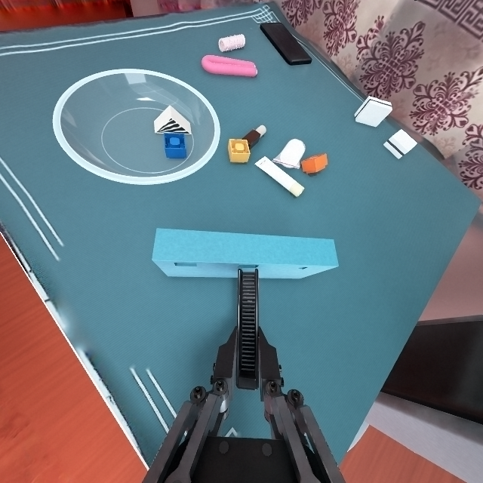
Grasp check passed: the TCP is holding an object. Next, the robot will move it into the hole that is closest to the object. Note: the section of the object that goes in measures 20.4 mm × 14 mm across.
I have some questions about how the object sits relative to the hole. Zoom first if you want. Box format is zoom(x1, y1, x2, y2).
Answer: zoom(210, 240, 310, 340)
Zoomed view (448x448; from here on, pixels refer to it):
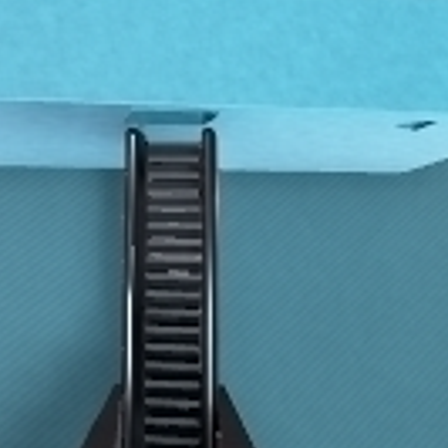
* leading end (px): (172, 129)
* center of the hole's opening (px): (170, 118)
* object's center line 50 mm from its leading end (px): (171, 359)
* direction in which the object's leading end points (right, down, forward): [0.01, -0.97, 0.25]
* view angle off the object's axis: 84°
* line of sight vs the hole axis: 78°
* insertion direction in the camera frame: [-0.02, -0.94, 0.34]
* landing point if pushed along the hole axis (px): (172, 114)

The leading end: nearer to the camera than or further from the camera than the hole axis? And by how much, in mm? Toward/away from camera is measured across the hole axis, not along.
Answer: Hard to tell from this view: somewhere between 15.0 mm nearer and 1.0 mm further. A closer look or another angle would help.

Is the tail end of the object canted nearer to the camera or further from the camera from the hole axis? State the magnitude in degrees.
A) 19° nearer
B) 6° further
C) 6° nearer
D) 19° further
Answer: B

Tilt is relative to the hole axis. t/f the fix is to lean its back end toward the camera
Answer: true

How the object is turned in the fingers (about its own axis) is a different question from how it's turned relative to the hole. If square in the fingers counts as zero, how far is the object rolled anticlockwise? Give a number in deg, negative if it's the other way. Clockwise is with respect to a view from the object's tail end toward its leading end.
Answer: 6

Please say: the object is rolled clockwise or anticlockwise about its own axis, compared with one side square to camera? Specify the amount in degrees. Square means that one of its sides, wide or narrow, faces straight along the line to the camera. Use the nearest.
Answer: anticlockwise, 6°

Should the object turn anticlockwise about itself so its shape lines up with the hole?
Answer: no

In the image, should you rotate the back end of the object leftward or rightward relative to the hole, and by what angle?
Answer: Rightward, 2°

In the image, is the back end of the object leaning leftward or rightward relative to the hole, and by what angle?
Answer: Leftward, 2°
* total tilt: 6°
